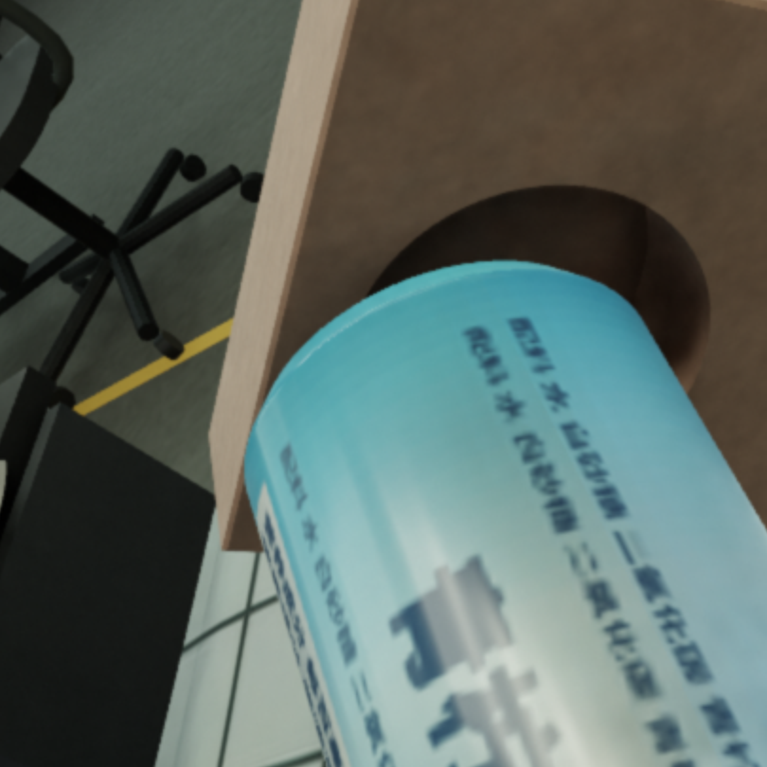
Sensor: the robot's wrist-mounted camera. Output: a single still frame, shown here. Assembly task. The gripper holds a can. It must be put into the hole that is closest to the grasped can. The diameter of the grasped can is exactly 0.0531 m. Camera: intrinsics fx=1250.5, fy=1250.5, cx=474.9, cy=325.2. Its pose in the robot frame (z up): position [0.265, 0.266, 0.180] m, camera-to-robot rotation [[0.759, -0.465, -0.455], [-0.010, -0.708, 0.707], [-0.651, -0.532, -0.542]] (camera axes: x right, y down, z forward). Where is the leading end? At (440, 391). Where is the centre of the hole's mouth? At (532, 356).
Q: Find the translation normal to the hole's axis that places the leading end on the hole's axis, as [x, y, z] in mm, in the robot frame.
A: [6.8, 2.2, -17.3]
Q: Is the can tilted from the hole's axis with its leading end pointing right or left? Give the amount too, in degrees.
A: Left, 1.1°
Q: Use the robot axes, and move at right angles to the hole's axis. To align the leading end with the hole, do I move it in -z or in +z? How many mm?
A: -z, 17.3 mm
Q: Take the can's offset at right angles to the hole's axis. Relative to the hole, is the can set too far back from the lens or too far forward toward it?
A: Too far forward toward the lens, 13.2 mm.
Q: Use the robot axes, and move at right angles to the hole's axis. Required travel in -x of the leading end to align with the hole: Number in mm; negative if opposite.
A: -6.8
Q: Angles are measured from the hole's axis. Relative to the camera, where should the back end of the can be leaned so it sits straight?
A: Toward the camera
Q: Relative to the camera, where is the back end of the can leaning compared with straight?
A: Away from the camera
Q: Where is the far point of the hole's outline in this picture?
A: (584, 483)
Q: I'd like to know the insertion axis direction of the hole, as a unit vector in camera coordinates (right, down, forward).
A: [-0.24, -0.53, 0.81]
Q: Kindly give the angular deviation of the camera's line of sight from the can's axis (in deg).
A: 54.9°
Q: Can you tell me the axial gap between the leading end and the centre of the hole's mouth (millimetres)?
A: 15.9 mm
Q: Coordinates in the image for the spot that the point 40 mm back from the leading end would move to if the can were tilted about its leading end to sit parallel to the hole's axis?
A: (526, 619)
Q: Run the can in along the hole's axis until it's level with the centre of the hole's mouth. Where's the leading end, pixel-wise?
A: (415, 325)
